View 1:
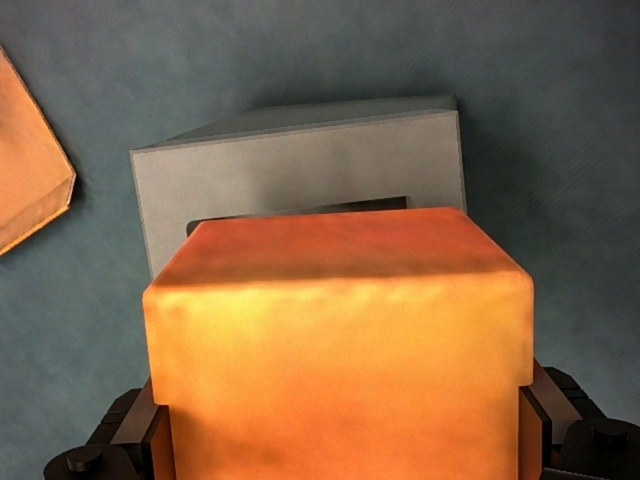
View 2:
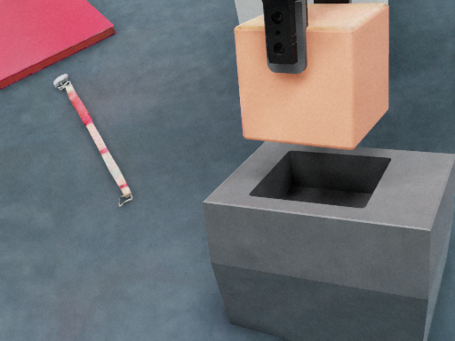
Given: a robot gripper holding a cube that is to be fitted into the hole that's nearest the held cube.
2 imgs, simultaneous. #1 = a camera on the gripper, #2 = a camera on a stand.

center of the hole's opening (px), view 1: (313, 316)
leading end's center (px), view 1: (336, 334)
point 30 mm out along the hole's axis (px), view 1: (312, 349)
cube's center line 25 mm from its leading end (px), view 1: (339, 370)
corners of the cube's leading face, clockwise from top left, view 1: (198, 220), (461, 205), (465, 441), (221, 455)
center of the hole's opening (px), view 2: (322, 176)
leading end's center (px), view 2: (317, 124)
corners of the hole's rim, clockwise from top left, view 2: (289, 150), (392, 158), (364, 209), (247, 195)
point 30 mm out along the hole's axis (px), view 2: (320, 130)
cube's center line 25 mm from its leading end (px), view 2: (316, 85)
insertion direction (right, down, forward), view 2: [0.11, 0.91, 0.40]
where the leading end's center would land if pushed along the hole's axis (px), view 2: (320, 171)
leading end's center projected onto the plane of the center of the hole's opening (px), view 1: (334, 302)
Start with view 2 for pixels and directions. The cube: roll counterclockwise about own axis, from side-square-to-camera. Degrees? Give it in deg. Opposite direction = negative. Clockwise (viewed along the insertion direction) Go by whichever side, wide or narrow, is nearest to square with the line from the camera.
-22
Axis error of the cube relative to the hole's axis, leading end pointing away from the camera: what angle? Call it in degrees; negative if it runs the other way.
0
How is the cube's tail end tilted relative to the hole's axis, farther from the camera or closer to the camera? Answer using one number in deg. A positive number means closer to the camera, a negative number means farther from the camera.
0
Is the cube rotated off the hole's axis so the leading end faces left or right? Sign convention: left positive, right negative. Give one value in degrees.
1
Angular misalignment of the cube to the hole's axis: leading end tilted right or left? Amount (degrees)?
1° left
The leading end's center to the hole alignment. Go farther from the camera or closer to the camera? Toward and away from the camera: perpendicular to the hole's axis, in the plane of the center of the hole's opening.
closer
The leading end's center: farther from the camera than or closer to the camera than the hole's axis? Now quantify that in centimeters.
0.79 cm farther
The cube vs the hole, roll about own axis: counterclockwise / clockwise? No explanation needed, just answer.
clockwise
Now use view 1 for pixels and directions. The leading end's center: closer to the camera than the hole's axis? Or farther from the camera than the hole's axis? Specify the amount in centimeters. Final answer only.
0.44 cm closer
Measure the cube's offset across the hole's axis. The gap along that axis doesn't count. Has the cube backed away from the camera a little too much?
No
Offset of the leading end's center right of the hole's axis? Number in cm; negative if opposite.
0.67
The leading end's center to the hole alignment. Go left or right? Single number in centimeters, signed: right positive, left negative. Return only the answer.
-0.67
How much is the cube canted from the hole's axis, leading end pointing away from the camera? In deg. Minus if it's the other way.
-1
